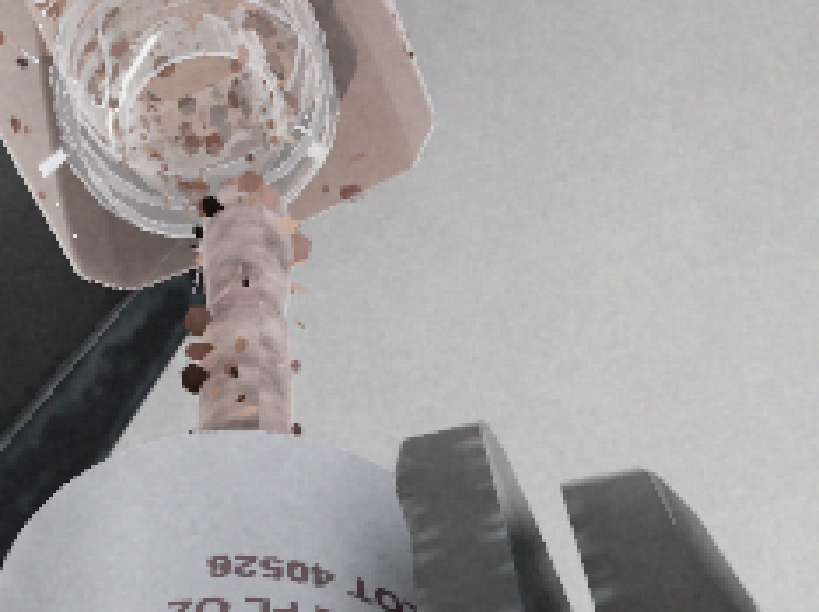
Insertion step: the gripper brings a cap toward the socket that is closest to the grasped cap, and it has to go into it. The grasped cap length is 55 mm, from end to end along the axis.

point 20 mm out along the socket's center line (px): [298, 392]
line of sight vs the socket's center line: 28 degrees
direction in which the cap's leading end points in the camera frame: [0.04, -0.56, 0.83]
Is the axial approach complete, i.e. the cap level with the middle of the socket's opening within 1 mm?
no
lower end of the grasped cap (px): [248, 202]
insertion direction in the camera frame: [-0.15, -0.54, 0.83]
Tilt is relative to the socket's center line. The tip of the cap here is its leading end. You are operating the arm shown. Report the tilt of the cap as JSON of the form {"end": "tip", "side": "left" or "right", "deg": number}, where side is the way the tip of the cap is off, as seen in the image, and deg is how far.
{"end": "tip", "side": "right", "deg": 10}
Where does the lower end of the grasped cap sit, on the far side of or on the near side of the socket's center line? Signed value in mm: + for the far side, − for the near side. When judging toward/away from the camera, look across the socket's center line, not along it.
0
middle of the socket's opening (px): [206, 130]
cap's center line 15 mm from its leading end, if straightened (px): [325, 413]
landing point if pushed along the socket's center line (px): [223, 134]
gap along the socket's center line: 6 mm
